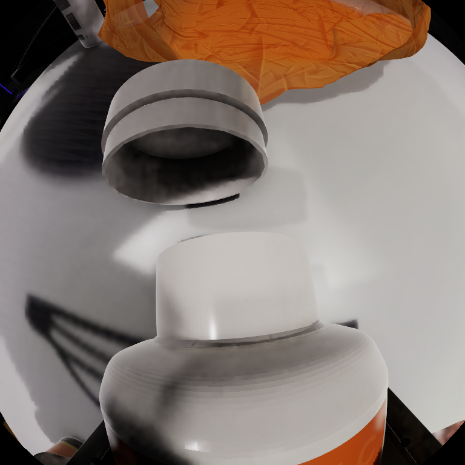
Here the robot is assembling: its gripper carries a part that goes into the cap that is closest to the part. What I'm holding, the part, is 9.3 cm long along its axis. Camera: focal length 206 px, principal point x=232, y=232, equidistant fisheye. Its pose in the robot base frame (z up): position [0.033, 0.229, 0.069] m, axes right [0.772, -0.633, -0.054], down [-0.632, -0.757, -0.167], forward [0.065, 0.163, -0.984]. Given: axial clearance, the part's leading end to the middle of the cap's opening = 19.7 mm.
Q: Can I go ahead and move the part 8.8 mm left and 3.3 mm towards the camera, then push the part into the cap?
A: Not yet. Swing the part's tail end 3 deg right and 15 deg away from the camera, pivoting on its leading end. Then make that move, and guide it straight in.
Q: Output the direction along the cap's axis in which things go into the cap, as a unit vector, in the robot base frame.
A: [0.54, 0.84, 0.00]
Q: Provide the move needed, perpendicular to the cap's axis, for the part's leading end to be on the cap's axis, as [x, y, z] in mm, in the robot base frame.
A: [-6.9, 4.5, 4.6]
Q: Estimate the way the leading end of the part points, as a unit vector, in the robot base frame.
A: [0.53, 0.81, -0.26]
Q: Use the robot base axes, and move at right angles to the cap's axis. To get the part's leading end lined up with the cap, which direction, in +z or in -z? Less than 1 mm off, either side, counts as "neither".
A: +z
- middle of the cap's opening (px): x=185, y=178
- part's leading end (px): x=232, y=263
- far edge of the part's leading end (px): x=228, y=279
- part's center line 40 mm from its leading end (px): x=248, y=435
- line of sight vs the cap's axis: 64 deg
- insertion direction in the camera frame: [-0.11, -0.98, 0.17]
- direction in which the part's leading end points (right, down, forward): [-0.08, -0.90, 0.42]
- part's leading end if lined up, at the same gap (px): x=191, y=267
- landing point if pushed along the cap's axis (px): x=223, y=180
